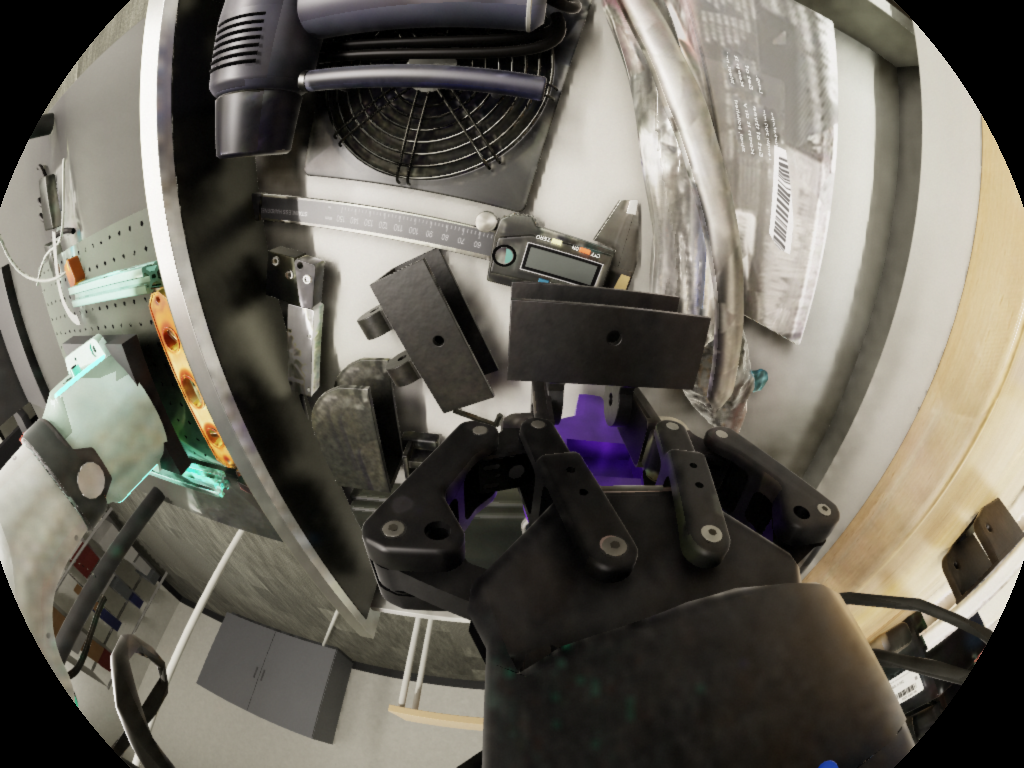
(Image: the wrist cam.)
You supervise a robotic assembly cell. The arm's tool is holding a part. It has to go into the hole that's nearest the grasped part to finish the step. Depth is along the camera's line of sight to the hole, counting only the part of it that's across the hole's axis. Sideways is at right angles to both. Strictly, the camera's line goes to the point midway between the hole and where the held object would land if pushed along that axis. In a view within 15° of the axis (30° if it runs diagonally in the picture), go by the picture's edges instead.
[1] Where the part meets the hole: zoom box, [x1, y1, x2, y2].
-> [440, 250, 740, 550]
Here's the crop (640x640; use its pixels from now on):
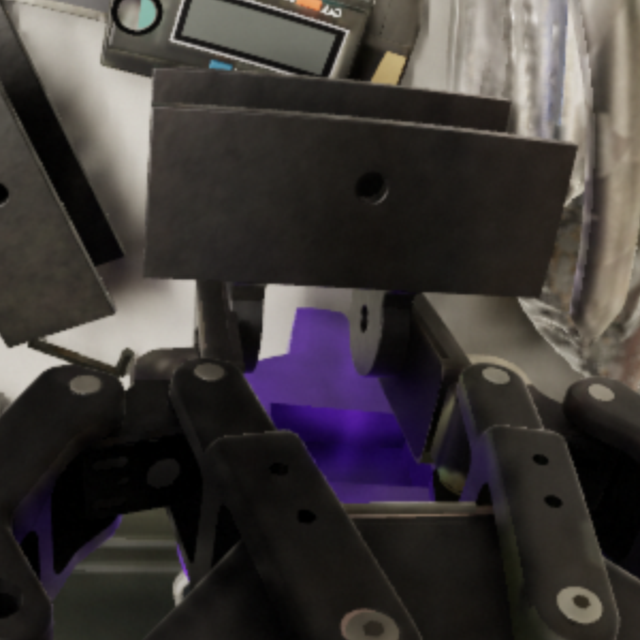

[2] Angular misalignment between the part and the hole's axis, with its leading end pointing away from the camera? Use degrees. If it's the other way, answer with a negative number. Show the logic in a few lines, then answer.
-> If it were straight, the part would be seen about 55° from end-on
It's seen about 58° from end-on
Its tail end leans 58 - 55 = 3° further from the camera, so its leading end points nearer to the camera
=> -3

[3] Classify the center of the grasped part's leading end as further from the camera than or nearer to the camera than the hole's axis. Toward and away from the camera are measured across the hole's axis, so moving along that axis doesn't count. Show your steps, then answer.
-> Leading end at (301, 366), hole at (352, 444)
Gap along the axis ≈ 22.5 mm
Pushed straight in, it lands at (281, 444)
Its miss has a component of 19.7 px nearer to the camera
Scale that way ≈ 2.79 px/mm
Offset = 19.7 / 2.79 = 7.1 mm
=> nearer

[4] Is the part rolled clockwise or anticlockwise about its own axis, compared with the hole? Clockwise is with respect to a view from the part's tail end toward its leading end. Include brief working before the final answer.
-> Across its leading end, its midline runs from (217, 362) to (382, 368)
Matched to the hole, that would run from (217, 361) to (383, 370)
So it's rolled about 2° anticlockwise
=> anticlockwise

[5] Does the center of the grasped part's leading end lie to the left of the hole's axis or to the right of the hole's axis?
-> left

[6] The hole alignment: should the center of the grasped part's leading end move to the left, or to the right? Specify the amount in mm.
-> right, 15.9 mm

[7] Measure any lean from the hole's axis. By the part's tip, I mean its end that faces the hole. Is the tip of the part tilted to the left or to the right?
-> The tip is tilted to the right.

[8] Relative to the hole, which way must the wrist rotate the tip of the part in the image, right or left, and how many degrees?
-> Left, 4 degrees

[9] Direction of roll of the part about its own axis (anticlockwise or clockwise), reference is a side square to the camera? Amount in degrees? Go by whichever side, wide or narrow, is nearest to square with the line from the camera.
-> anticlockwise, 14°

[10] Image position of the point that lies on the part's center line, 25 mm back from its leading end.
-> (319, 259)

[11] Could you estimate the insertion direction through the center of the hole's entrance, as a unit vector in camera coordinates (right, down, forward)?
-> [-0.10, 0.85, 0.52]

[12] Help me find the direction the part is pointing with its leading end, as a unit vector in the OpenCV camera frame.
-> [-0.06, 0.89, 0.45]
